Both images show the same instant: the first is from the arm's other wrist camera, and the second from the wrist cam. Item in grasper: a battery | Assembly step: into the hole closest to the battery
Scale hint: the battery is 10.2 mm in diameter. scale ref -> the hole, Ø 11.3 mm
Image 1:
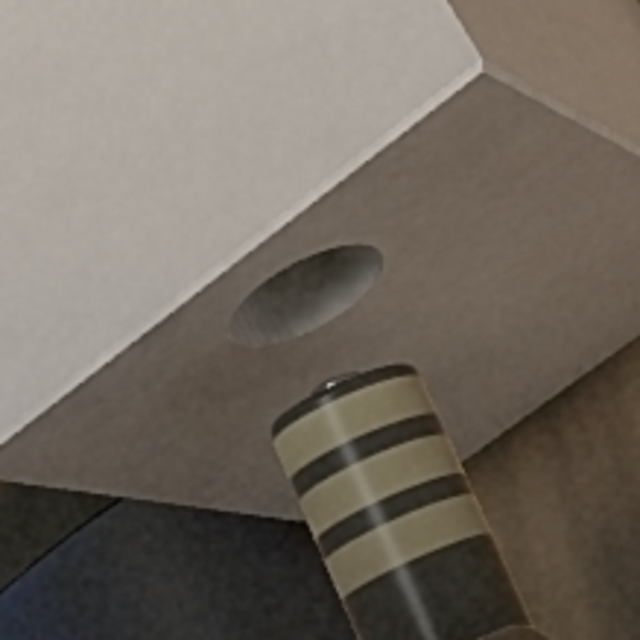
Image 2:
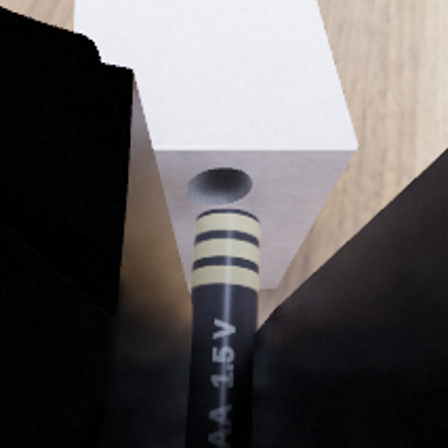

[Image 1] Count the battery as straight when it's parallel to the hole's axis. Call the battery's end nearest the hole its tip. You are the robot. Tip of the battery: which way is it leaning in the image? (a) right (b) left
a

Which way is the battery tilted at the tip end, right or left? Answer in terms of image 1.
Right

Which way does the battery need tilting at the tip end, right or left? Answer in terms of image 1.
Left

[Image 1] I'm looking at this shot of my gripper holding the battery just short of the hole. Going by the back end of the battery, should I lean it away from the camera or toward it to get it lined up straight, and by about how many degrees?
Toward the camera, 9°

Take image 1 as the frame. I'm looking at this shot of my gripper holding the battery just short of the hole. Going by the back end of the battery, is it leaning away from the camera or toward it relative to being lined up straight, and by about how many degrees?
Away from the camera, 9°

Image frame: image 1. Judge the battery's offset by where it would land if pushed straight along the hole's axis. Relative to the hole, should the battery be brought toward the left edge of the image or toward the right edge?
It should be brought toward the right edge.

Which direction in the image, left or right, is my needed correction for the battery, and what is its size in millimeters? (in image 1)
Right, 1 mm

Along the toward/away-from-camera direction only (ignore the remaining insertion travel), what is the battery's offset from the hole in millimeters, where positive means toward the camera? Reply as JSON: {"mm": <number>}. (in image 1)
{"mm": 3}

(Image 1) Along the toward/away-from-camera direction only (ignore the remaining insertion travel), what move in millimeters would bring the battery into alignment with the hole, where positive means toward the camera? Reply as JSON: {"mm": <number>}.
{"mm": -3}
